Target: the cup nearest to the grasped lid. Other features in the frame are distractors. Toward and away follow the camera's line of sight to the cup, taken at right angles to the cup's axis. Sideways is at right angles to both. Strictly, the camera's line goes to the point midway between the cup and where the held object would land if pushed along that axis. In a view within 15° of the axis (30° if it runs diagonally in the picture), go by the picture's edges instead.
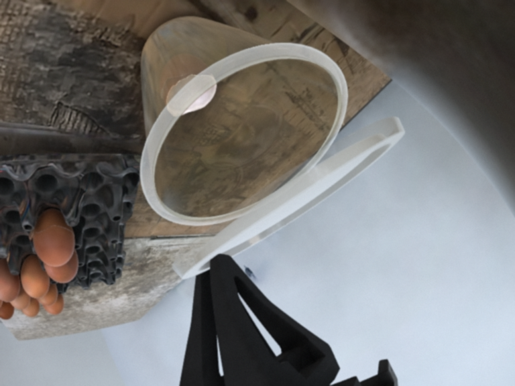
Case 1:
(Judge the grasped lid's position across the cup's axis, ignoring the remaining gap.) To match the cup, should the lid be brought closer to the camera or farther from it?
Closer
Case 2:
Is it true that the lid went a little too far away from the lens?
Yes
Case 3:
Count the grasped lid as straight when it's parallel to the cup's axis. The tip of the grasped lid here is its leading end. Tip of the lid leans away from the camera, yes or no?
No
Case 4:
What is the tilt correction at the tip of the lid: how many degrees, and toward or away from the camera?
12° away from the camera
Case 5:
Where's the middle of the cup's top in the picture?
(261, 158)
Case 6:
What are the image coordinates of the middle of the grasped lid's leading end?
(292, 202)
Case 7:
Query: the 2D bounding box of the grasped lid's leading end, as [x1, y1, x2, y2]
[173, 116, 398, 268]
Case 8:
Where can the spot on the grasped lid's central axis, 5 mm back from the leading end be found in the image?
(298, 212)
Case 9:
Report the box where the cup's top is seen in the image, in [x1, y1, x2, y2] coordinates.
[142, 48, 348, 226]
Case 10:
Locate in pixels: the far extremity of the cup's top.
(285, 192)
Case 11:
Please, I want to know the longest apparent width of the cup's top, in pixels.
235 px
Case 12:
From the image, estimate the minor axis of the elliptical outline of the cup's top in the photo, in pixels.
140 px
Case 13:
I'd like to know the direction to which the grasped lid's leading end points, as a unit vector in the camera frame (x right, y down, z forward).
[-0.52, -0.82, 0.22]
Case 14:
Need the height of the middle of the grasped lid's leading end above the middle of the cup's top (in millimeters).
24.6 mm
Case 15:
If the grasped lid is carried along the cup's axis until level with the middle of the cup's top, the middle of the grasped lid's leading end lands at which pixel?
(263, 163)
